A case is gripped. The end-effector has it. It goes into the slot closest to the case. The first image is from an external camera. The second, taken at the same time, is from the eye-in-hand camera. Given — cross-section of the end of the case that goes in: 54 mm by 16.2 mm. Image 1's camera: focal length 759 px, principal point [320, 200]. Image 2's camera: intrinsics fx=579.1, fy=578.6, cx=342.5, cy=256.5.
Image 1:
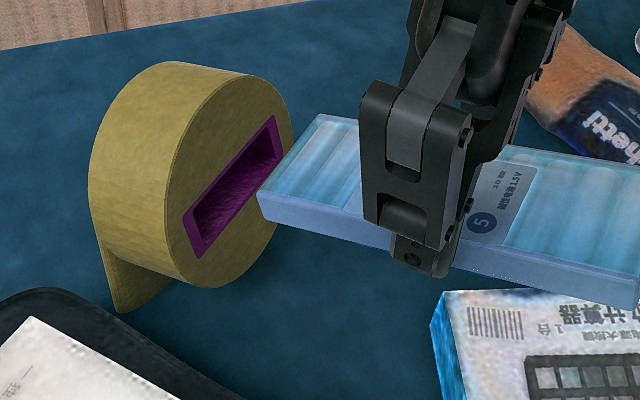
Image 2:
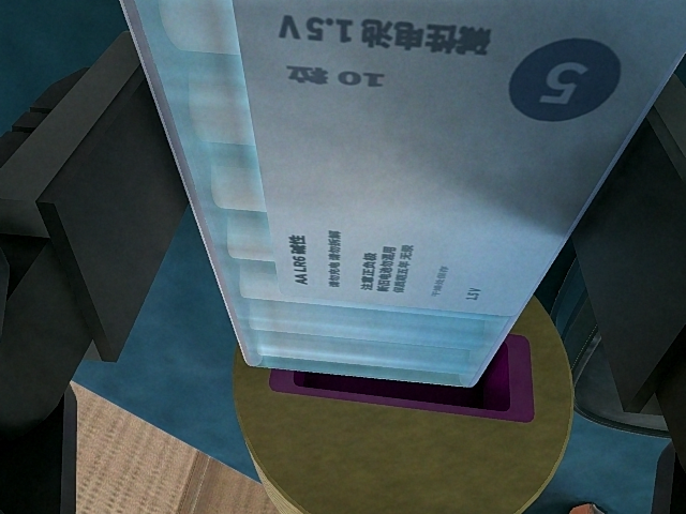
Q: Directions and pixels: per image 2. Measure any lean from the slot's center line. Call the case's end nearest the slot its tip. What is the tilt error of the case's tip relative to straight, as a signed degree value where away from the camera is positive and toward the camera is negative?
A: +3.4°
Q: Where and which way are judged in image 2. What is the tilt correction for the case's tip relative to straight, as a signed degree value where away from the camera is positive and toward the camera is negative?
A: -3.4°
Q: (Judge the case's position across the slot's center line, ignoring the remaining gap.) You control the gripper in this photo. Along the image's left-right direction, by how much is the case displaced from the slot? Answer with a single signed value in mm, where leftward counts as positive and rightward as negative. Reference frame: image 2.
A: +11.0 mm
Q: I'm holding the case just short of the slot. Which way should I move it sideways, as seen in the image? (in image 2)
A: Right.
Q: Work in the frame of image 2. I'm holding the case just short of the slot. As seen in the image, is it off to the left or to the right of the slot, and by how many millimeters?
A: To the left, 11.0 mm
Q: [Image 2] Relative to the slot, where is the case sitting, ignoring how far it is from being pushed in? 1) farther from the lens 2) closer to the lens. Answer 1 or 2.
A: 2
